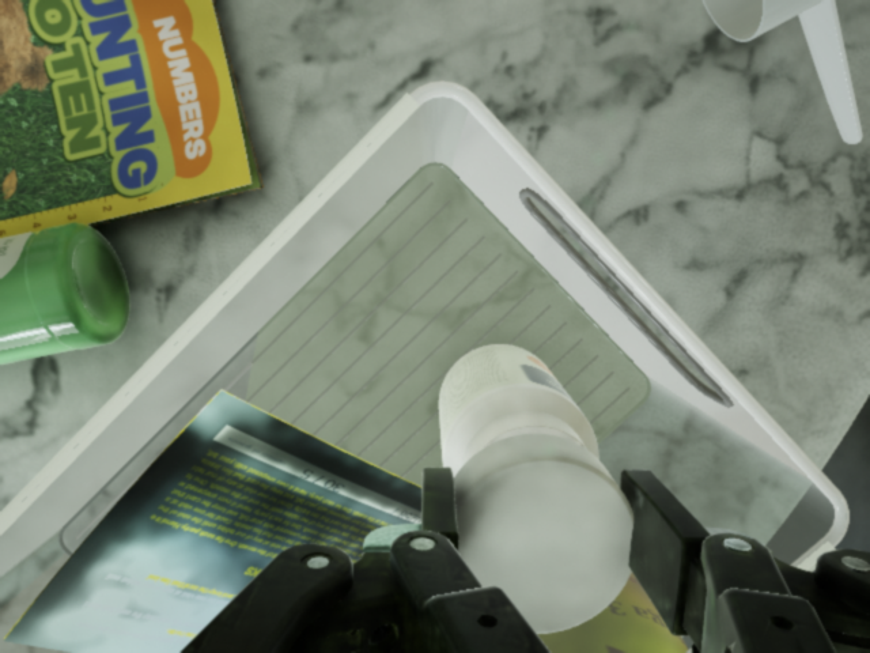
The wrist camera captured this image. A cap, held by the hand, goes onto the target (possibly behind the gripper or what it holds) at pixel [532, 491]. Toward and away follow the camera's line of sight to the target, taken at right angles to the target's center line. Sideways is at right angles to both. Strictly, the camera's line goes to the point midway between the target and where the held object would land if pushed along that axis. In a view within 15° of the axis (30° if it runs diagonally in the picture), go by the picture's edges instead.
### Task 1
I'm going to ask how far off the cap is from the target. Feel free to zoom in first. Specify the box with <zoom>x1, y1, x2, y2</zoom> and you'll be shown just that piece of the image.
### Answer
<zoom>360, 343, 670, 653</zoom>
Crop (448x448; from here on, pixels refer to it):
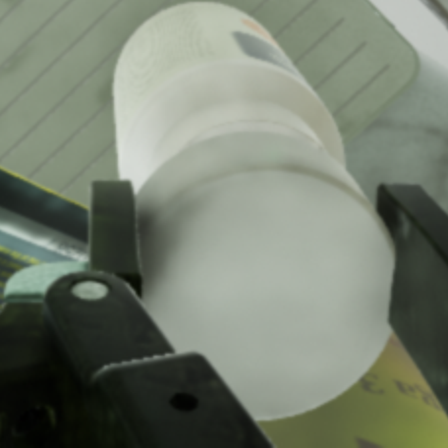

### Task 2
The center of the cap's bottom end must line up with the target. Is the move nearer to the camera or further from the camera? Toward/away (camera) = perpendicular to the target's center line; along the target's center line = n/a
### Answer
further

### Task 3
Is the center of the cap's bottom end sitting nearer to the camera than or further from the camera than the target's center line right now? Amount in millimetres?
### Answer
3.5 mm nearer

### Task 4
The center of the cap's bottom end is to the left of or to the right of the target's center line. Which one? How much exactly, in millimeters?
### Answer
3.0 mm left
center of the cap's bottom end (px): (246, 252)
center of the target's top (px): (248, 214)
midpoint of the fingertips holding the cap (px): (249, 228)
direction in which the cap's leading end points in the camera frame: [-0.03, -0.19, 0.98]
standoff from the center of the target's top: 20.7 mm
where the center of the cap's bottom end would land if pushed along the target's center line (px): (229, 204)
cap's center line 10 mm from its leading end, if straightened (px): (256, 279)
